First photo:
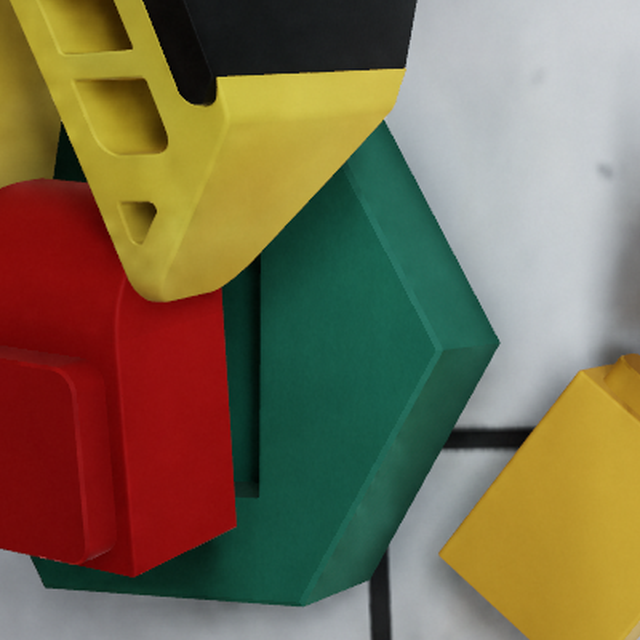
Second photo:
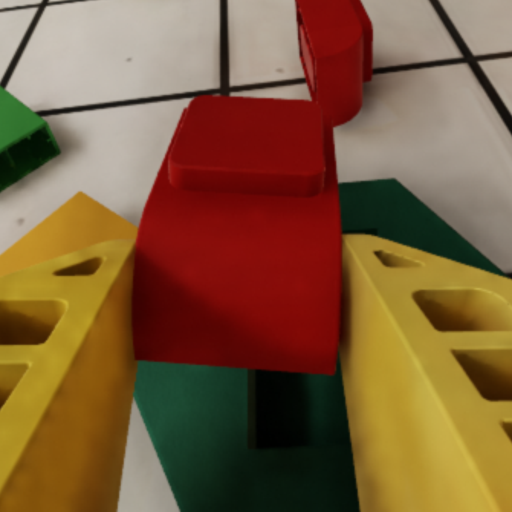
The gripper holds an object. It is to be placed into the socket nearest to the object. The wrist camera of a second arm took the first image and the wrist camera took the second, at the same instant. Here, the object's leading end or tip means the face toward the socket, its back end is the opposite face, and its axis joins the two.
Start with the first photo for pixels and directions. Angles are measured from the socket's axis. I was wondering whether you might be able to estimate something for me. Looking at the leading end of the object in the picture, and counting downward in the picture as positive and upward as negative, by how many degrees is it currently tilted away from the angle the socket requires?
-10°

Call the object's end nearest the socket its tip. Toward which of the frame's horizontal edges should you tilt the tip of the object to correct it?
Toward the bottom edge

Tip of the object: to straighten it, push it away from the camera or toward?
Away

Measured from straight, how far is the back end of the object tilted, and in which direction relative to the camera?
9°, away from the camera

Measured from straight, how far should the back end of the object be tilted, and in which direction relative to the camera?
9°, toward the camera

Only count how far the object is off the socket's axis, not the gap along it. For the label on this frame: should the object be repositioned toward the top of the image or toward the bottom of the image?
Top

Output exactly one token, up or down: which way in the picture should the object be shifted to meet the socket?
up

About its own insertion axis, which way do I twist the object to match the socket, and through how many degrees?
Counterclockwise, through 4 degrees.

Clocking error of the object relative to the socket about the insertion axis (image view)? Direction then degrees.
CW 4 deg

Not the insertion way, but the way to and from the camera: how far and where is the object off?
13.5 mm too close to the camera

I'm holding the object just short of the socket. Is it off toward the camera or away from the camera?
It's off toward the camera.

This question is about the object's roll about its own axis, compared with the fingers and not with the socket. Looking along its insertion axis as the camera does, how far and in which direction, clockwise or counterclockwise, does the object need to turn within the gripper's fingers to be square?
It needs to turn 6° counterclockwise in the fingers.

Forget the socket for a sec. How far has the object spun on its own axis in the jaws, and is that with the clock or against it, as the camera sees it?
6 degrees with the clock

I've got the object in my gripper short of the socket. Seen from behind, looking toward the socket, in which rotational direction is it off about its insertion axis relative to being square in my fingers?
Clockwise
